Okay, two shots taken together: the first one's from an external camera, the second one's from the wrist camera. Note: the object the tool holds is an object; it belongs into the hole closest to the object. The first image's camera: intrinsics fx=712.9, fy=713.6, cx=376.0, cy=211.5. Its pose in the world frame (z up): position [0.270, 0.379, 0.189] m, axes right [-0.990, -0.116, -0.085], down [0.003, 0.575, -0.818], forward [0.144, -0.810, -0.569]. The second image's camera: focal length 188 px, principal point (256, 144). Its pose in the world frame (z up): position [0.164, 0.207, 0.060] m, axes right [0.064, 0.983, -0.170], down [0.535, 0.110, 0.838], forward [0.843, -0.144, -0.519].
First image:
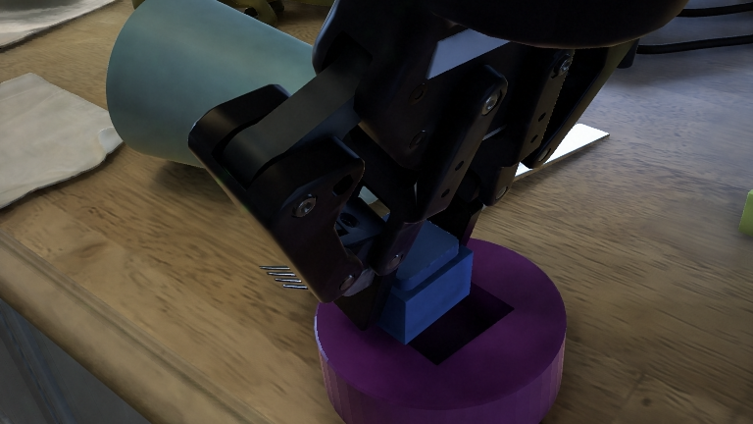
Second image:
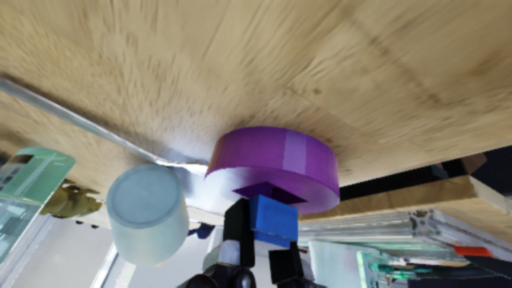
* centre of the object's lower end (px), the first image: (402, 294)
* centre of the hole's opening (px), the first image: (437, 309)
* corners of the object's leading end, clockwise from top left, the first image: (335, 295), (400, 249), (469, 293), (405, 346)
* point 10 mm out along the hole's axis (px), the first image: (436, 286)
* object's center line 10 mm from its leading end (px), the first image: (402, 272)
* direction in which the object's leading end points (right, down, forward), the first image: [0.02, 0.78, 0.63]
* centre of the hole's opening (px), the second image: (268, 196)
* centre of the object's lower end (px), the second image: (264, 207)
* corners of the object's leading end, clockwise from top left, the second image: (232, 205), (259, 193), (298, 208), (268, 216)
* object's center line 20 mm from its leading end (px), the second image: (261, 239)
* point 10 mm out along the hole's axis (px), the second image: (266, 212)
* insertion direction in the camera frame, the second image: [0.17, -0.84, 0.52]
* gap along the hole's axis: 4.4 mm
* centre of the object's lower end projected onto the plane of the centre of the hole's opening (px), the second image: (265, 200)
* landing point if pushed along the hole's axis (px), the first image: (403, 303)
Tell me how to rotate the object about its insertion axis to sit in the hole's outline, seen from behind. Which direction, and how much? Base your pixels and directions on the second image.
Clockwise, 5 degrees
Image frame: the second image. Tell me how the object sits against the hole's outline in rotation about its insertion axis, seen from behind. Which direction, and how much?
Counterclockwise, 5 degrees
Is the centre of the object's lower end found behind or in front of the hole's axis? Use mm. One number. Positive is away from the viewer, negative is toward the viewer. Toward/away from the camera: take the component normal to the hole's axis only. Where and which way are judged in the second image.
12.0
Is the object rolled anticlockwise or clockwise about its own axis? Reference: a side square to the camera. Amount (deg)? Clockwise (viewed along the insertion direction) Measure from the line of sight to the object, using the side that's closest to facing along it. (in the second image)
clockwise, 36 degrees
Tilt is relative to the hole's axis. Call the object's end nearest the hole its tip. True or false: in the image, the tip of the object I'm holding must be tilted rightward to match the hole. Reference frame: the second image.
True
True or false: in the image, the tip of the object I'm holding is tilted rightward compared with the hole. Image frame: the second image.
False
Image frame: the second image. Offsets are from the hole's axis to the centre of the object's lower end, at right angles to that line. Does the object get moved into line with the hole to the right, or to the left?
right
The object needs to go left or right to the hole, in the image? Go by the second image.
Right
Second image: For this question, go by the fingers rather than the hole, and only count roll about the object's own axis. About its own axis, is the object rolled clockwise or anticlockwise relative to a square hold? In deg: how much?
anticlockwise, 2 degrees
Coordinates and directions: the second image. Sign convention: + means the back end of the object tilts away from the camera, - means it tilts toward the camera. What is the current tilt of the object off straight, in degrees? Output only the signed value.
-5
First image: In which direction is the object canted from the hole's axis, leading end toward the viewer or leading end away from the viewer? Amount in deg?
away, 4 degrees
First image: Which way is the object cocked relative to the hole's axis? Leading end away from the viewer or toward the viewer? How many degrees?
away, 4 degrees
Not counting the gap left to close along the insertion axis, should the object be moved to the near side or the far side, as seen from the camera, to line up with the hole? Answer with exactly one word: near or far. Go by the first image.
near
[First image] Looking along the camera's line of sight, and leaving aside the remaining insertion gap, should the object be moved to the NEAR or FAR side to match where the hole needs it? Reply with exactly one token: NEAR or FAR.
NEAR
